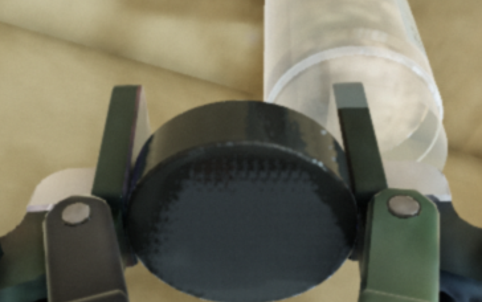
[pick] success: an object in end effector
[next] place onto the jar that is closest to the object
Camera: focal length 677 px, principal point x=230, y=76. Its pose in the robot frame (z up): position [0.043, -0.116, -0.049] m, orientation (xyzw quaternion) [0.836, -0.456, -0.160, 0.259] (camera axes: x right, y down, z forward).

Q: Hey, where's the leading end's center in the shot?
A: x=242, y=186
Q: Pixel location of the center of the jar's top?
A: x=357, y=158
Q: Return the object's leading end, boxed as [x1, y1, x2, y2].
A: [133, 99, 351, 259]
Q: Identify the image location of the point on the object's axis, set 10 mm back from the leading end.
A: x=241, y=222
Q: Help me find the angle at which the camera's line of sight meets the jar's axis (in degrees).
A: 43°
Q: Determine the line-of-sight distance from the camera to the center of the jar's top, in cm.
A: 15.5 cm
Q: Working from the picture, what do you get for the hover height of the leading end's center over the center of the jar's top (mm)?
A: 13.8 mm
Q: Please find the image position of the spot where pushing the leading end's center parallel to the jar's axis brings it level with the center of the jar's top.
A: x=243, y=141
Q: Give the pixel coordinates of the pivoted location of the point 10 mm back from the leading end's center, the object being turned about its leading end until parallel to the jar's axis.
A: x=241, y=223
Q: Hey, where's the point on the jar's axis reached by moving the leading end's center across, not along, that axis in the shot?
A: x=366, y=203
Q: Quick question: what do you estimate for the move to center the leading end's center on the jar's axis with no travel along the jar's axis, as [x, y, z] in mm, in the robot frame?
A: [10.3, -23.9, 0.0]
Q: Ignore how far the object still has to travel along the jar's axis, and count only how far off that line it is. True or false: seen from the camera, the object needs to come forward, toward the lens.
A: False
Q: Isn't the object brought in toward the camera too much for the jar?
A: Yes
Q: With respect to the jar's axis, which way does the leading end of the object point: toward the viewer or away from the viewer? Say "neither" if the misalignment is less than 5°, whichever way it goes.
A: neither
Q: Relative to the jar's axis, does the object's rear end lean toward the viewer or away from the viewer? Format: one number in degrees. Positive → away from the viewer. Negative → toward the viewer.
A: -1
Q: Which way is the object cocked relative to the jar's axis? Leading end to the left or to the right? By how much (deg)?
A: left, 1°
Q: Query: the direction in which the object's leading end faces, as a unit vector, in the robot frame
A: [-0.02, 0.00, -1.00]
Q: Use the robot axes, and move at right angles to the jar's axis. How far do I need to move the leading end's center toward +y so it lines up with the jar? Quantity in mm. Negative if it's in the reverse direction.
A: -23.9
